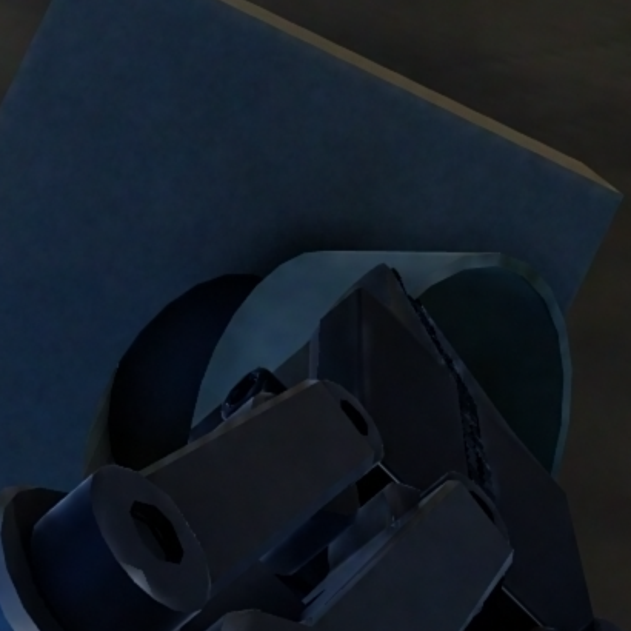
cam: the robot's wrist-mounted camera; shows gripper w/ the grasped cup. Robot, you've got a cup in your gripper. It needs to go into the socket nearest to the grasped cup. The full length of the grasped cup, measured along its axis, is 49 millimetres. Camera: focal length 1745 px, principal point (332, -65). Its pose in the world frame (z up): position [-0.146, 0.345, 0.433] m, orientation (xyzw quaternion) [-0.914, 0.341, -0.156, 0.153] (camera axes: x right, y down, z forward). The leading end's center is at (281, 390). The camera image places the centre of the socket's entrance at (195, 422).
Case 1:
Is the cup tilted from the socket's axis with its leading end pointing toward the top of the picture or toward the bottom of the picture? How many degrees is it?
4 degrees down
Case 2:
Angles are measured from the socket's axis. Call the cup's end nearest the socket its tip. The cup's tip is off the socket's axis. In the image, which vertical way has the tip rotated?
Down
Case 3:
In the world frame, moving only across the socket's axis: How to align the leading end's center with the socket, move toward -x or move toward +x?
-x
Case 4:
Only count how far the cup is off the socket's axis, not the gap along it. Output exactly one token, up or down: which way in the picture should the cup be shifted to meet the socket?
down
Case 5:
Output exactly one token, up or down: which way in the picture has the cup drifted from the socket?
up
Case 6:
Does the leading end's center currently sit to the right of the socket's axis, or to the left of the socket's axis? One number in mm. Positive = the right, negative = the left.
12
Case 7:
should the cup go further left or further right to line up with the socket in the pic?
further left
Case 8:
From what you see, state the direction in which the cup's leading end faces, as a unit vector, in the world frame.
[0.06, 0.34, -0.94]
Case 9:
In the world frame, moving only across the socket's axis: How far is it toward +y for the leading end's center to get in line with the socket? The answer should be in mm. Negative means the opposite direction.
3
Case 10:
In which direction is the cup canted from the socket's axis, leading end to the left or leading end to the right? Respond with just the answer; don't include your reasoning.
Left
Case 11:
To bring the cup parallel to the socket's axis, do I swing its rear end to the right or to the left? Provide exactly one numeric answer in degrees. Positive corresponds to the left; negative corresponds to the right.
20
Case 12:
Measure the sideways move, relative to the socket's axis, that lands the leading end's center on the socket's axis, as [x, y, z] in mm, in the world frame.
[-12.4, 2.6, -4.6]
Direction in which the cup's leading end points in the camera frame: [-0.35, 0.09, 0.93]
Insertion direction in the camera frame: [-0.01, 0.01, 1.00]
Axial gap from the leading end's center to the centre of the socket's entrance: 11 mm
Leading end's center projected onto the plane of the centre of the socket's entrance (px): (283, 368)
